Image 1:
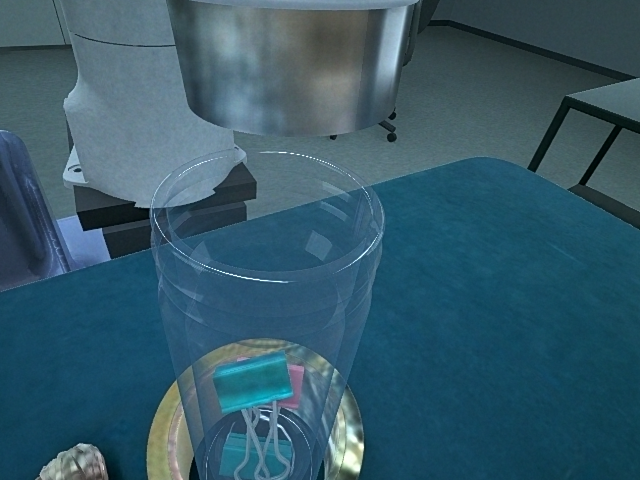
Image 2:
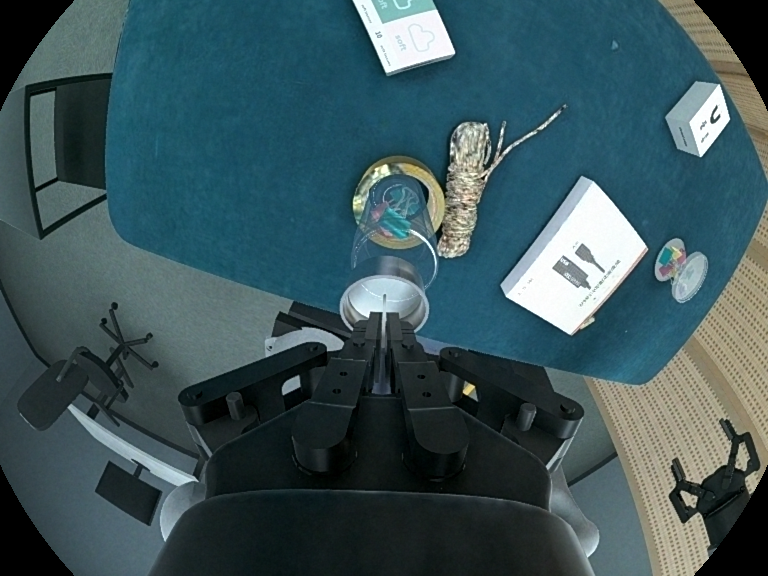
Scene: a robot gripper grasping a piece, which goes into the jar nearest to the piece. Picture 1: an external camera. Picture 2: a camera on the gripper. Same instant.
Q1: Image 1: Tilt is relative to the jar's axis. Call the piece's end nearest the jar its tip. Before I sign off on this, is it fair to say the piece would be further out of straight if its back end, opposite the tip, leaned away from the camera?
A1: Yes
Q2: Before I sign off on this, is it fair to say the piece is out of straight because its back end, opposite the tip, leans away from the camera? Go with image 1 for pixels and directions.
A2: Yes
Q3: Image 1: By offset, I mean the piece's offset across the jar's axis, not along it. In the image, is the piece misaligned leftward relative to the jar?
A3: No
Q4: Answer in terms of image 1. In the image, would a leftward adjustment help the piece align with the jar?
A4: Yes
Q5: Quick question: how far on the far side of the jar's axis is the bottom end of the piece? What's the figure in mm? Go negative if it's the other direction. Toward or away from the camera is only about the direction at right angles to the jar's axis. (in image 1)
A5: 4.5
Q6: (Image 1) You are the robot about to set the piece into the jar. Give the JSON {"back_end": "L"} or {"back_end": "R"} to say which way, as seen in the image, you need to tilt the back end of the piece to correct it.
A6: {"back_end": "R"}
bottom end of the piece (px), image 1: [293, 96]
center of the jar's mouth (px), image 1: [273, 198]
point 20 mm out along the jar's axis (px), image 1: [276, 127]
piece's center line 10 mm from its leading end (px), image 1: [292, 50]
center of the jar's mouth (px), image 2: [394, 267]
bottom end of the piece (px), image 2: [385, 287]
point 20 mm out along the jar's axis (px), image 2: [394, 282]
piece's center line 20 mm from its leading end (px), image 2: [384, 309]
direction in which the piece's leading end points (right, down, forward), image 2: [0.02, -0.62, 0.78]
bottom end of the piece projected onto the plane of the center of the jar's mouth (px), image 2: [386, 267]
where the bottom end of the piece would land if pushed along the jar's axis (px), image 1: [286, 190]
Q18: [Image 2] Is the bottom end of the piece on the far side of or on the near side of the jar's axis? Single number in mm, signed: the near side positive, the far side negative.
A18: -0.4
